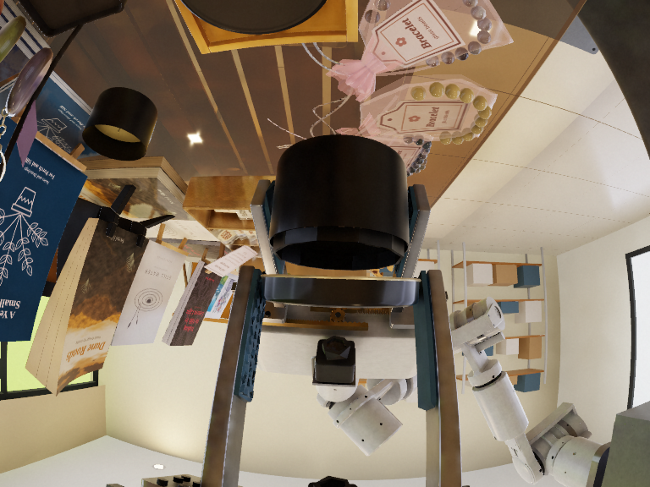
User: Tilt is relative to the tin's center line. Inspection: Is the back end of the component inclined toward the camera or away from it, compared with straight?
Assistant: The back end is inclined 8° away from the camera.

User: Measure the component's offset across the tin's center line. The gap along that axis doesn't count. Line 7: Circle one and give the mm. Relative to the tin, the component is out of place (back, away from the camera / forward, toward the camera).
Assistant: Forward, toward the camera, 7.5 mm

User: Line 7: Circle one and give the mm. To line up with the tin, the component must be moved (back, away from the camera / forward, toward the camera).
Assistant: Back, away from the camera, 7.5 mm

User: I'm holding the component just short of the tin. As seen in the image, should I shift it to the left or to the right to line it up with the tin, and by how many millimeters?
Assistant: To the left, 1.5 mm

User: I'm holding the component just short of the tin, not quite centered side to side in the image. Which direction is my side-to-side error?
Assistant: Rightward.

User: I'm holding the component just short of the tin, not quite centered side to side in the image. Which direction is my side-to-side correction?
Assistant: Leftward.
